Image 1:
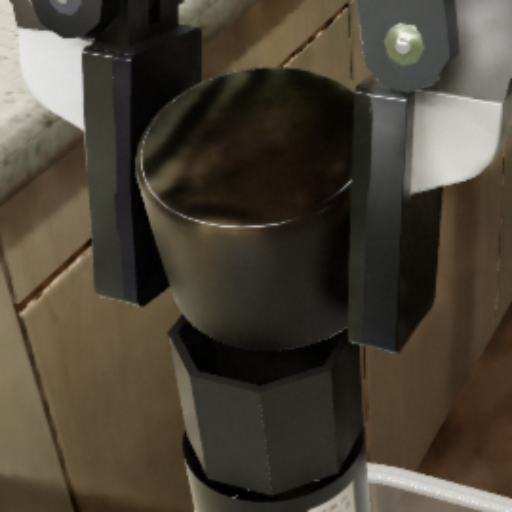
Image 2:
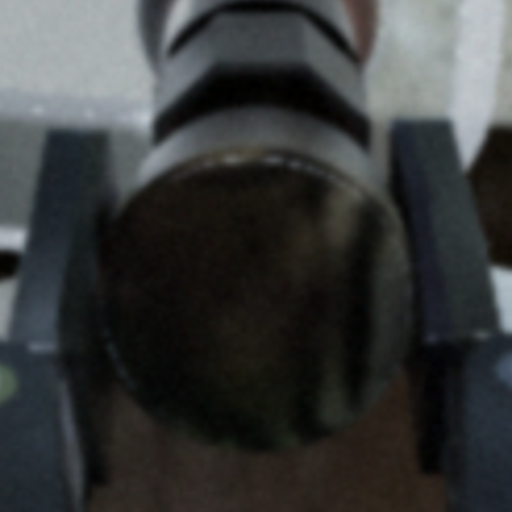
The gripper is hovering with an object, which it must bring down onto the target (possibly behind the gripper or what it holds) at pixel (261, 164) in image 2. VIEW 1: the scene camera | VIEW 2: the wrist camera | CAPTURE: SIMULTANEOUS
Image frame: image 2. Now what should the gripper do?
Tilt the object's tail end 11 degrees away from the camera, pivoting on its leading end. Shift the object 7.6 mm toward the camera. Then guide it straight on.
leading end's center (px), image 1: (282, 265)
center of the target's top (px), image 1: (263, 328)
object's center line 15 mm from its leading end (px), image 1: (267, 195)
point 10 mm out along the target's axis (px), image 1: (257, 276)
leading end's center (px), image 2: (259, 243)
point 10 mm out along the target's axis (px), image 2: (262, 198)
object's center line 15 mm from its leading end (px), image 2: (257, 280)
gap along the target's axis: 6.8 mm
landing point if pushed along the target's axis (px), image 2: (258, 218)
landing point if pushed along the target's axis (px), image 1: (285, 300)

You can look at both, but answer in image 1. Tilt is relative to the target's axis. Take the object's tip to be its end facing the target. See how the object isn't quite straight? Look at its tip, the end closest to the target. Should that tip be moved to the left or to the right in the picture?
Left

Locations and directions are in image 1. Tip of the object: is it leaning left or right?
Right.
